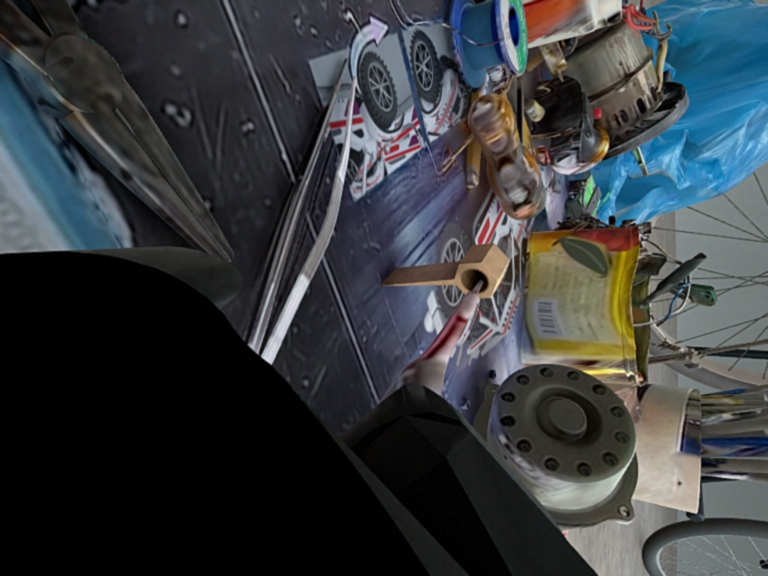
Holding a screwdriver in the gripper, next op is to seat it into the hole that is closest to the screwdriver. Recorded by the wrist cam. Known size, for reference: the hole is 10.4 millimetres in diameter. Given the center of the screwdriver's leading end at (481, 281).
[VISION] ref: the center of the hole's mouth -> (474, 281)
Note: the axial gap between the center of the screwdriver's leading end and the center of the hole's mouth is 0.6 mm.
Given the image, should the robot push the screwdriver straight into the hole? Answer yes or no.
No. Shift the screwdriver 2.2 mm left and 2.0 mm farther from the camera. Then guide it straight in.
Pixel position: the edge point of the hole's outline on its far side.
(469, 290)
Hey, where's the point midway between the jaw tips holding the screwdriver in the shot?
(364, 470)
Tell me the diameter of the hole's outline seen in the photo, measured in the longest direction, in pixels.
27
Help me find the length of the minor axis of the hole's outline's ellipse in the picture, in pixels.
21
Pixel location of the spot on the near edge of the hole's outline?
(480, 271)
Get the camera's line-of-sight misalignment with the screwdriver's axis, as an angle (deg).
36
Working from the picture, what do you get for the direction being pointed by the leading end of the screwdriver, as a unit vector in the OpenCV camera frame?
[0.45, -0.52, 0.73]
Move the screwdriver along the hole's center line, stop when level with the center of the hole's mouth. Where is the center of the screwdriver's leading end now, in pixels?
(481, 280)
